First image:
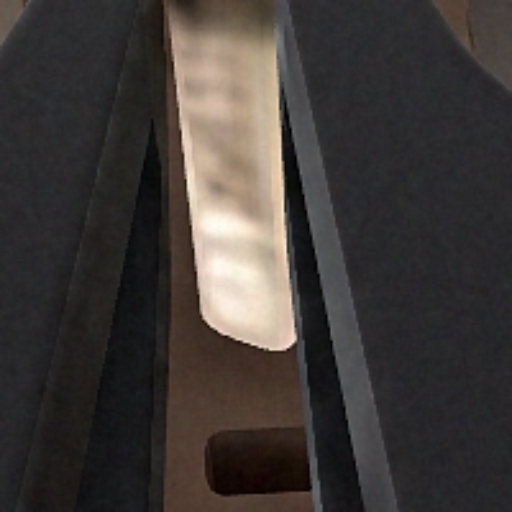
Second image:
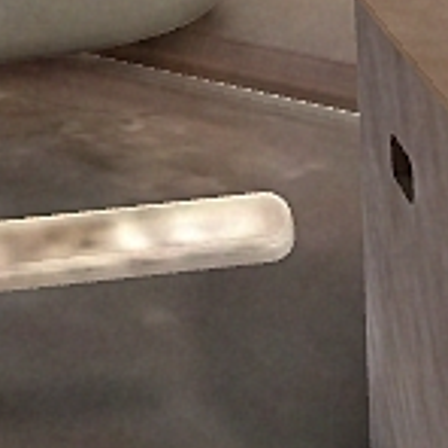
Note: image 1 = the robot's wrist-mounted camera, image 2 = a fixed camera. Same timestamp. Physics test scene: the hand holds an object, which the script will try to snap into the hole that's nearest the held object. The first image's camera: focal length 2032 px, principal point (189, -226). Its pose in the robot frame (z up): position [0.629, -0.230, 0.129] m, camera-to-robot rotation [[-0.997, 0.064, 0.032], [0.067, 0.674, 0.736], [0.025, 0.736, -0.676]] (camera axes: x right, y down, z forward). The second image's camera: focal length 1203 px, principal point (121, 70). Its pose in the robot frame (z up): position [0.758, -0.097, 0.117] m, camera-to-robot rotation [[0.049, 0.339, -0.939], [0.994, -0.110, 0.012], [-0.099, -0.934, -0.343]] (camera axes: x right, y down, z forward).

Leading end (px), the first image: (254, 327)
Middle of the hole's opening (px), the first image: (264, 460)
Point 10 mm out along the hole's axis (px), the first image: (260, 408)
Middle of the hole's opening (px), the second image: (401, 168)
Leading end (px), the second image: (292, 224)
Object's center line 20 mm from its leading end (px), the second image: (122, 242)
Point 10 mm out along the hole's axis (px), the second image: (316, 177)
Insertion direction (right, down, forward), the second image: [0.99, -0.11, 0.00]
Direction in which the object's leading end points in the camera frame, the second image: [0.99, -0.11, 0.00]
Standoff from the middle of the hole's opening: 13.1 mm
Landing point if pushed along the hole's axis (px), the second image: (403, 211)
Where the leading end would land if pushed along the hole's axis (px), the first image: (259, 399)
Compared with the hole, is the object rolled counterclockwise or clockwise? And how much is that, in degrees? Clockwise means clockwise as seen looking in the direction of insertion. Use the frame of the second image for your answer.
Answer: 23 degrees clockwise
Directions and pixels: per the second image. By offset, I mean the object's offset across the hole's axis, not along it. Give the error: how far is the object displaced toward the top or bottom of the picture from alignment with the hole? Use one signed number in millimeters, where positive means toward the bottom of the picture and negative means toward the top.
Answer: +5.0 mm
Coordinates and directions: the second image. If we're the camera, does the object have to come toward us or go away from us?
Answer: toward us
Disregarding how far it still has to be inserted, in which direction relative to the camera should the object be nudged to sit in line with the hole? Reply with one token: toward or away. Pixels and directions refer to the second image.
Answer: toward
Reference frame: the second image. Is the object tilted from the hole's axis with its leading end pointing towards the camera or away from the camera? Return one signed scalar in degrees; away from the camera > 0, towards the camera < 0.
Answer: 0
